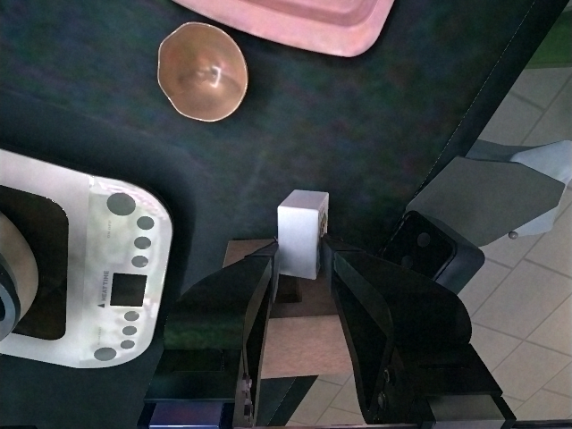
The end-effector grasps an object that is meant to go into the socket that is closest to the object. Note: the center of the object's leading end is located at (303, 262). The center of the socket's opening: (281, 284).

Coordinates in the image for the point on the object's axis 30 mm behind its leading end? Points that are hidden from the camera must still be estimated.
(304, 211)
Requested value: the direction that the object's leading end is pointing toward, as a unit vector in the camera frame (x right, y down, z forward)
[0.00, 0.93, 0.37]
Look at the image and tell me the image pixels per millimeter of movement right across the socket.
1.8
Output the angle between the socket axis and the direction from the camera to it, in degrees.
52°
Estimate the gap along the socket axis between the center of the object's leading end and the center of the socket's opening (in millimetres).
12.1 mm
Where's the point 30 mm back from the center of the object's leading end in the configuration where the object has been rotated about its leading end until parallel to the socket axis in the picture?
(304, 212)
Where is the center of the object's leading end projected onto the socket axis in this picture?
(280, 266)
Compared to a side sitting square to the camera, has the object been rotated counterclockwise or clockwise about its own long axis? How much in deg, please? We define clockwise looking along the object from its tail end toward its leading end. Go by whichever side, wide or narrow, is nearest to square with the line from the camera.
clockwise, 13°
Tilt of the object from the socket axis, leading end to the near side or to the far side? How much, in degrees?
near side, 3°
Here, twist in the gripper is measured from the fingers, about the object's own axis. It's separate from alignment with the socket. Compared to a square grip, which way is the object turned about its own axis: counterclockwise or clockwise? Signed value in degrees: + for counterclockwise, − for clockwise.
-18
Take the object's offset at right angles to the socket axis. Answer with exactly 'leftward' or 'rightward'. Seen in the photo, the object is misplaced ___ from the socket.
rightward
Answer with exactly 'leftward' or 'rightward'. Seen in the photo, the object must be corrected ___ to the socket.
leftward
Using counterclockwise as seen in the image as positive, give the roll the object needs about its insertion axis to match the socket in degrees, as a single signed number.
21
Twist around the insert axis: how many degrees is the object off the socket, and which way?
21°, clockwise
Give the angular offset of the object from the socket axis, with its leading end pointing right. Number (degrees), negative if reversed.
-1
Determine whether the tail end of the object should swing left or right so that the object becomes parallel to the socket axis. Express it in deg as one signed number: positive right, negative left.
-1
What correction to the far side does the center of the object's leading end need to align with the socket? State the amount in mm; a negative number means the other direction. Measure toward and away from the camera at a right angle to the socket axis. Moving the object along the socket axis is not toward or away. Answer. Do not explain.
-2.9
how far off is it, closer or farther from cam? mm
farther, 2.9 mm
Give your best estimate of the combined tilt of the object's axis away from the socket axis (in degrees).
3°
